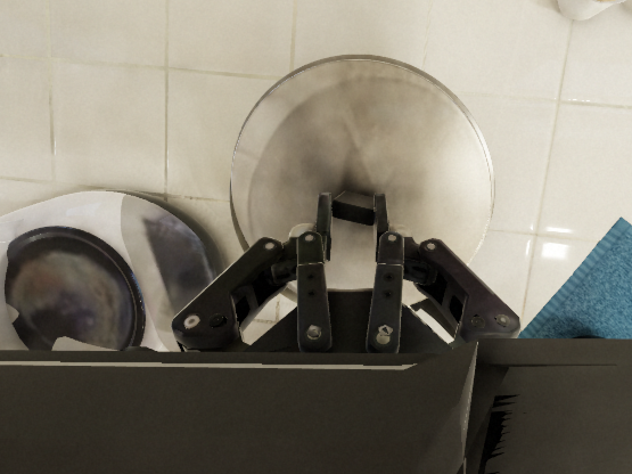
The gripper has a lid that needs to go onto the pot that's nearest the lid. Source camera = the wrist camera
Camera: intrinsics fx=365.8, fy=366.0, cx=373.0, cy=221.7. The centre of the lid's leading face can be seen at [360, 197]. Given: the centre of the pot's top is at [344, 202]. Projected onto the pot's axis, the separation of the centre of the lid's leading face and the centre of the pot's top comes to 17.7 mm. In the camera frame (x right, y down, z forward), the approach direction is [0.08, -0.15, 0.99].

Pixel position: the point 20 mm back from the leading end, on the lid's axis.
[356, 205]
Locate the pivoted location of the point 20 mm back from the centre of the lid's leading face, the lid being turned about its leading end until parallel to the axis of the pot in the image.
[356, 199]
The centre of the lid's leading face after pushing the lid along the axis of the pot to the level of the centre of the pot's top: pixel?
[363, 195]
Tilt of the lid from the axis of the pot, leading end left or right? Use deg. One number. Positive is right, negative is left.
0
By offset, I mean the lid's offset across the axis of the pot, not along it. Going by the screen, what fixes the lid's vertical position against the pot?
Bring it lower
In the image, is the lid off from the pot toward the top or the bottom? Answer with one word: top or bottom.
top
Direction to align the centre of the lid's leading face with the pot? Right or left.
Left
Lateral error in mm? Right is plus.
14 mm
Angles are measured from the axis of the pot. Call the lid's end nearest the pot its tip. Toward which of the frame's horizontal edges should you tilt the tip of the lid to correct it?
Toward the bottom edge
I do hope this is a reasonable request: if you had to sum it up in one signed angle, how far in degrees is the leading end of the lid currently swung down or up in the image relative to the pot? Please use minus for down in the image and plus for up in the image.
+10°
